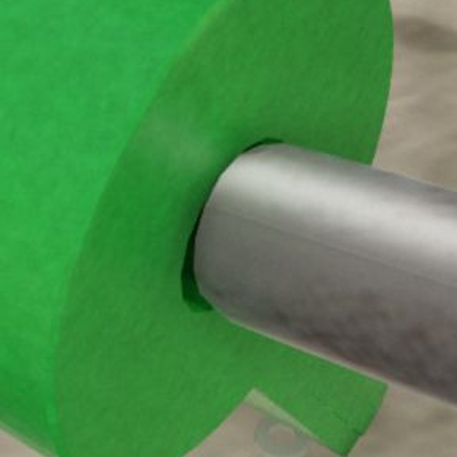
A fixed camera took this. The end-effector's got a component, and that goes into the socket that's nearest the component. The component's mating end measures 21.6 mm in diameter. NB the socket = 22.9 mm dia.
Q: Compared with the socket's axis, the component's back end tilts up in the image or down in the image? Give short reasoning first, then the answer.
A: Leading end at [244, 227]
20 mm back along its center line: [401, 280]
If it were straight, that would be at [401, 301]
The difference has a component of 19.1 px up in the image
At about 9.23 px/mm, that's 19.1 / 9.23 = 2.1 mm
Its back end leans asin(2.1 / 20) = 6° that way, so its leading end points down in the image
Final answer: up

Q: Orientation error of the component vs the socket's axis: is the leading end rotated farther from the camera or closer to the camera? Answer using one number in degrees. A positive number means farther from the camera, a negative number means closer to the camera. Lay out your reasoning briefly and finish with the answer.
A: If it were straight, the component would be seen about 67° from end-on
It's seen about 60° from end-on
Its back end leans 67 - 60 = 7° closer to the camera, so its leading end points farther from the camera
Final answer: +7

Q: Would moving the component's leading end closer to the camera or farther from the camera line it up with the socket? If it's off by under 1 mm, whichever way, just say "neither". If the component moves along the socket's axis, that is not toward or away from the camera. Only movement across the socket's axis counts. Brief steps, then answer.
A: Leading end at [244, 227], socket at [237, 226]
Gap along the axis ≈ 2.7 mm
Pushed straight in, it lands at [225, 218]
Its miss has a component of 14.9 px closer to the camera
Scale that way ≈ 3.38 px/mm
Offset = 14.9 / 3.38 = 4.4 mm
Final answer: farther

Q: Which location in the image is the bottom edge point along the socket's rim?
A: [194, 312]

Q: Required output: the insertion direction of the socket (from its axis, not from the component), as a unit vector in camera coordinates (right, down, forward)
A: [-0.71, -0.39, 0.59]

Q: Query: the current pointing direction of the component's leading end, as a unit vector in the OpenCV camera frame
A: [-0.67, -0.27, 0.69]

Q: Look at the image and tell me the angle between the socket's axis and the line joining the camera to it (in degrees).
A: 67

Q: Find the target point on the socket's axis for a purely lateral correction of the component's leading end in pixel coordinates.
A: [257, 235]
